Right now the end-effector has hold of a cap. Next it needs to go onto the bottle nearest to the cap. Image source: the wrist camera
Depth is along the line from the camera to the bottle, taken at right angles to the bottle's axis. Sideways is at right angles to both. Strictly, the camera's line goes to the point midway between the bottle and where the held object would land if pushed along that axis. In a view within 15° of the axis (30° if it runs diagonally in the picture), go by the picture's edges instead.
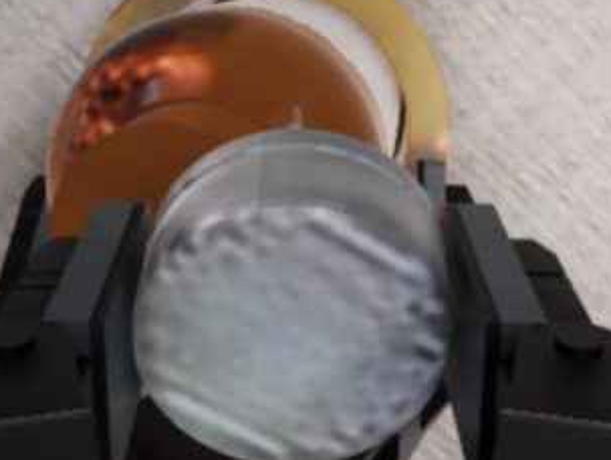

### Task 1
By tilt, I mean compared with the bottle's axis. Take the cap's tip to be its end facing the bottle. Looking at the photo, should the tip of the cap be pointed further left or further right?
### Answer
It should be pointed further right.
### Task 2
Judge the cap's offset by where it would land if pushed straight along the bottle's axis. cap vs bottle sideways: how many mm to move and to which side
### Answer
18.4 mm, left
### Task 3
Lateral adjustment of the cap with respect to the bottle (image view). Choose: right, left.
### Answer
Left
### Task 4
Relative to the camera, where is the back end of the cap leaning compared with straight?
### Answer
Away from the camera
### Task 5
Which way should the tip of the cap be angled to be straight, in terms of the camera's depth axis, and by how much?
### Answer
Away from the camera, 13°
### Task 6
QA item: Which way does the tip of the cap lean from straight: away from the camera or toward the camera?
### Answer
The tip leans 13° toward the camera.
